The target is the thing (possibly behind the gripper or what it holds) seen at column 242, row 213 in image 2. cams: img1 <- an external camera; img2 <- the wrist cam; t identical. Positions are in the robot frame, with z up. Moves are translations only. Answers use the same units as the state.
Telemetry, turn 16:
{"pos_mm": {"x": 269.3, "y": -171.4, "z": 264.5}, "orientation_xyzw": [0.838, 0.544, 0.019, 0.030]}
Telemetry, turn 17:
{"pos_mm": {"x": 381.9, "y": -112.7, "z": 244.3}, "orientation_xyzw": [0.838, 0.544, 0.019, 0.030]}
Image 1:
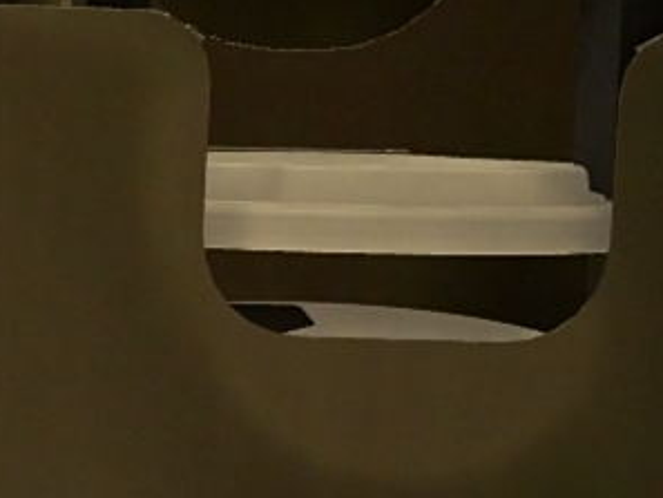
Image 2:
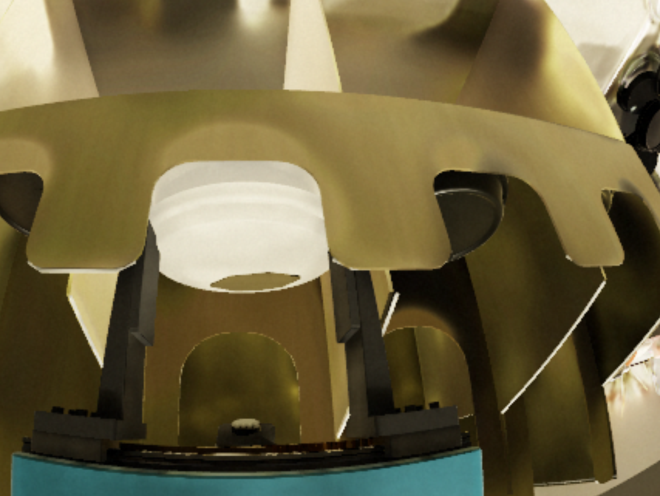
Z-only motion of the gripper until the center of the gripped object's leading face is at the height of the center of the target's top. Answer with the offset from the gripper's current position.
{"x": 0.0, "y": 0.0, "z": -16.5}
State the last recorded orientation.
[0.838, 0.544, 0.019, 0.030]
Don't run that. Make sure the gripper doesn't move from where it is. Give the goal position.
{"x": 381.9, "y": -112.7, "z": 244.3}
